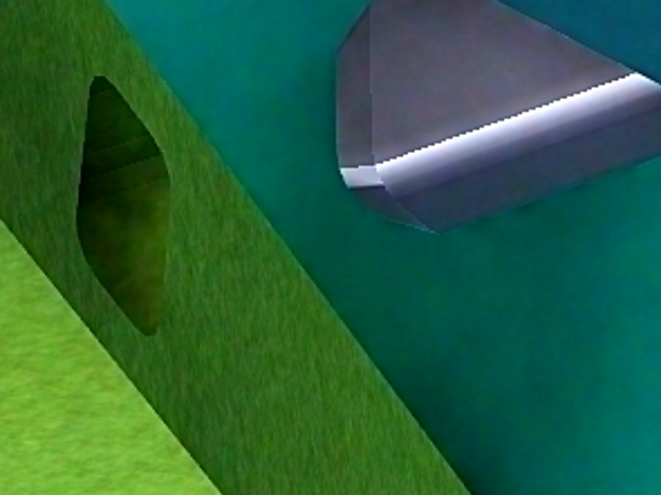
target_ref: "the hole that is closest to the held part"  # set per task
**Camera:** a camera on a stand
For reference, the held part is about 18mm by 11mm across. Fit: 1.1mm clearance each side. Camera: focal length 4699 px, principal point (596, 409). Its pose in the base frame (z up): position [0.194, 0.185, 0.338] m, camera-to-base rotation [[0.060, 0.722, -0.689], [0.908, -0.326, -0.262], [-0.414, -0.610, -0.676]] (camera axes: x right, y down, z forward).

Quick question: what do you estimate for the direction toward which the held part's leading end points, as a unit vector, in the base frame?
[-0.13, -0.99, -0.09]

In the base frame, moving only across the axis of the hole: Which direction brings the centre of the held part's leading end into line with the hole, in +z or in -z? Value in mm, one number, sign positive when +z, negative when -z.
-2.3

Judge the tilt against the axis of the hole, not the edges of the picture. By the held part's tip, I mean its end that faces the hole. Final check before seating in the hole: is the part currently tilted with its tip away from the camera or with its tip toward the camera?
It is tilted with its tip 6° away from the camera.

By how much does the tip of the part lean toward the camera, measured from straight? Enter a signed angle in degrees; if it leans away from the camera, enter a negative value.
-6°

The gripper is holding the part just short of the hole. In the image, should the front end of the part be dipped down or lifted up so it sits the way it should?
up

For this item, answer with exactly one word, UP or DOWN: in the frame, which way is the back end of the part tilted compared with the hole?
UP

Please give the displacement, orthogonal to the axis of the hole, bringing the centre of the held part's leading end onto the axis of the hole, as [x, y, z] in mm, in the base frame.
[-2.8, 0.2, -2.3]

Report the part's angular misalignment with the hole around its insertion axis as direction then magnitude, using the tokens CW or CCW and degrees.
CCW 10

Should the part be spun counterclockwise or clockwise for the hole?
Clockwise

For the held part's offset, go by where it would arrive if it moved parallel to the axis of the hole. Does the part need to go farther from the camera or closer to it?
Farther from the camera, by 3.7 mm.

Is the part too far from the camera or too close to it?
Too close to the camera, by 3.7 mm.
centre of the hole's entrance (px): (124, 205)
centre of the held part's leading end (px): (364, 129)
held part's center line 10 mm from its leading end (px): (478, 88)
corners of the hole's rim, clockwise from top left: (92, 57), (173, 164), (157, 354), (72, 248)
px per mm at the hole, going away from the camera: 5.1
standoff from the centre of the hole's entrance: 22.0 mm
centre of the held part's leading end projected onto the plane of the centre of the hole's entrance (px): (107, 211)
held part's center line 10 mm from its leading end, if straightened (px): (484, 91)
